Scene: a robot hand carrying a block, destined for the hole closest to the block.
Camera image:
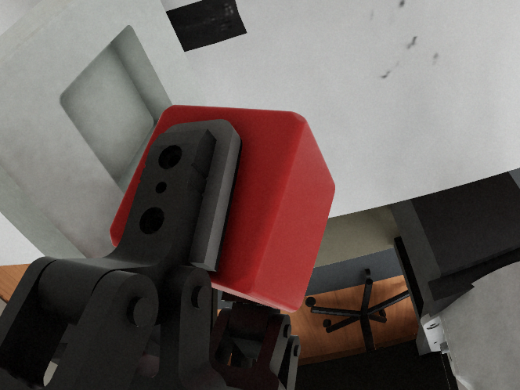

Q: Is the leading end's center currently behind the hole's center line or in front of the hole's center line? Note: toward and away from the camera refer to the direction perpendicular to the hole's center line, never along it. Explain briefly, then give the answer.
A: Leading end at (174, 198), hole at (129, 110)
Gap along the axis ≈ 23.1 mm
Pushed straight in, it lands at (124, 196)
Its miss has a component of 11.0 px toward the viewer
Scale that way ≈ 1.68 px/mm
Offset = 11.0 / 1.68 = 6.5 mm
=> In front
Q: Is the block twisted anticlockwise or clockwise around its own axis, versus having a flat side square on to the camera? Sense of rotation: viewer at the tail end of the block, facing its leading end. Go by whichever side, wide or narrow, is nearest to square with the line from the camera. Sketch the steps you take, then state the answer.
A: Across its leading end, its midline runs from (148, 261) to (198, 139)
Square to the camera, that would run from (159, 263) to (190, 132)
So it's rolled about 15° clockwise
=> Clockwise
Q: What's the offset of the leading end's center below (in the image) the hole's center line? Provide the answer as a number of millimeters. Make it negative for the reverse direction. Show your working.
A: Leading end at (174, 198), hole at (129, 110)
Gap along the axis ≈ 23.1 mm
Pushed straight in, it lands at (124, 196)
Its miss has a component of 85.8 px toward the bottom of the picture
Scale that way ≈ 2.6 px/mm
Offset = 85.8 / 2.6 = 33.0 mm
=> 33.0
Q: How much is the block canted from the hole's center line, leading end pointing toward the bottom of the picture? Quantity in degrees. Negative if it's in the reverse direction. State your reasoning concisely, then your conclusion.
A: Leading end at (174, 198)
30 mm back along its center line: (250, 215)
If it were straight, that would be at (255, 198)
The difference has a component of 14.9 px toward the bottom of the picture
At about 3.21 px/mm, that's 14.9 / 3.21 = 4.6 mm
Its tail end leans asin(4.6 / 30) = 9° that way, so its leading end points toward the top of the picture
=> -9
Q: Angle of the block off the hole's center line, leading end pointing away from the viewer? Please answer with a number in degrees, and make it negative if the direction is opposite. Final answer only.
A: 6
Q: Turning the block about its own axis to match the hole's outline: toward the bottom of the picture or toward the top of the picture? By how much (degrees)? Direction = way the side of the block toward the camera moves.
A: 17 degrees up
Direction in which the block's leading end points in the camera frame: [-0.83, -0.11, 0.55]
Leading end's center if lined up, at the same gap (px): (178, 104)
